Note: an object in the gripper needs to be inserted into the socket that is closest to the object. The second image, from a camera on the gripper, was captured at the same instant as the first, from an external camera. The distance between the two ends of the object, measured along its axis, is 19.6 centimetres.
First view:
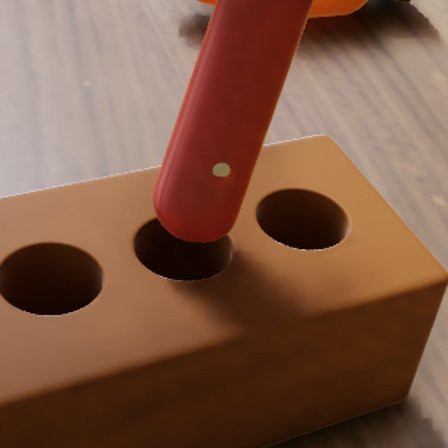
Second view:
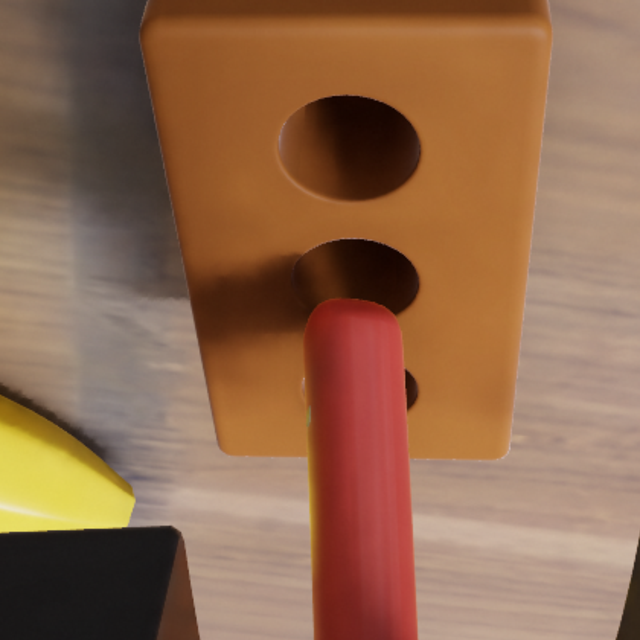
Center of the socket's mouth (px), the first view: (183, 246)
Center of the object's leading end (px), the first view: (186, 229)
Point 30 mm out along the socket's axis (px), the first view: (194, 122)
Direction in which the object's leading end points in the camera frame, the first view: [-0.35, 0.72, 0.60]
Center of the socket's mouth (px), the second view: (354, 283)
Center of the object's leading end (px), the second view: (351, 306)
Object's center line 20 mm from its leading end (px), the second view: (346, 431)
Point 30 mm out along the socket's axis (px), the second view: (346, 444)
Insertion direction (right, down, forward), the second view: [0.04, -0.67, 0.74]
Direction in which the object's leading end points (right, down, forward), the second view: [0.03, -0.84, 0.54]
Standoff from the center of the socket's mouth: 4.8 mm
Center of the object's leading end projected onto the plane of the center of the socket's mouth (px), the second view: (352, 283)
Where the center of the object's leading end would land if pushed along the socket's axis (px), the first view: (184, 247)
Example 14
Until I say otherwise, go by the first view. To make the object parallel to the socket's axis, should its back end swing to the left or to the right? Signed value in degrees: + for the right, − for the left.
-13
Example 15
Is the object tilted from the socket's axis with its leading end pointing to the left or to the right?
Left
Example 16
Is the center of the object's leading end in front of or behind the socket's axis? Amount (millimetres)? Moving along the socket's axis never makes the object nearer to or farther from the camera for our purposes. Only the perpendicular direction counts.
In front, 0.3 mm
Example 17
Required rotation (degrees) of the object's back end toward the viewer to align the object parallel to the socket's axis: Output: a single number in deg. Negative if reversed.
7
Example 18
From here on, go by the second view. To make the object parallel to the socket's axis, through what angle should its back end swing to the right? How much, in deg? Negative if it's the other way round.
-1
